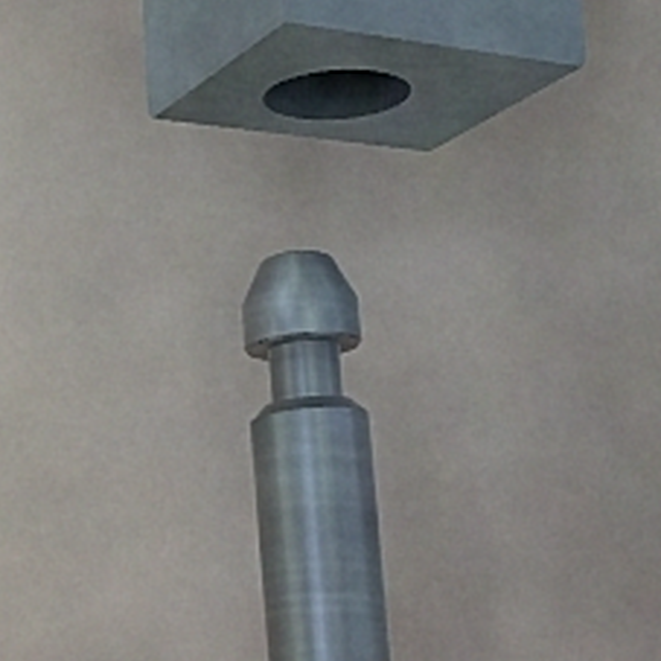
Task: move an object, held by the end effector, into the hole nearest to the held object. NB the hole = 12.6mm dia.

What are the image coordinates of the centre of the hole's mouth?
[337, 95]

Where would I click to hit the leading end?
[295, 258]

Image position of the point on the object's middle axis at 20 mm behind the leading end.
[315, 492]

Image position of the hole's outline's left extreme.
[262, 100]

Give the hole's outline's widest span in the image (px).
149

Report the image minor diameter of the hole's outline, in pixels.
50

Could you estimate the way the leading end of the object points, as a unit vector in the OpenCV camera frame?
[-0.09, -0.97, 0.23]

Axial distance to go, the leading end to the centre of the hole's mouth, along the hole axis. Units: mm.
13 mm

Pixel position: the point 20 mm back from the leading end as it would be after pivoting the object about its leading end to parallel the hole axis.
[310, 492]

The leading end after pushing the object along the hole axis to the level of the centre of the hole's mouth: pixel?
[286, 109]

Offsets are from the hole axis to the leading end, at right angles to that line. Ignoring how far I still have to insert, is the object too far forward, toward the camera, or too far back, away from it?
It's too far back.

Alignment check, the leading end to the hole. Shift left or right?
right

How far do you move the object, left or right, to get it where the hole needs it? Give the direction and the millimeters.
4 mm right

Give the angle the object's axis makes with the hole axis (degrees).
1
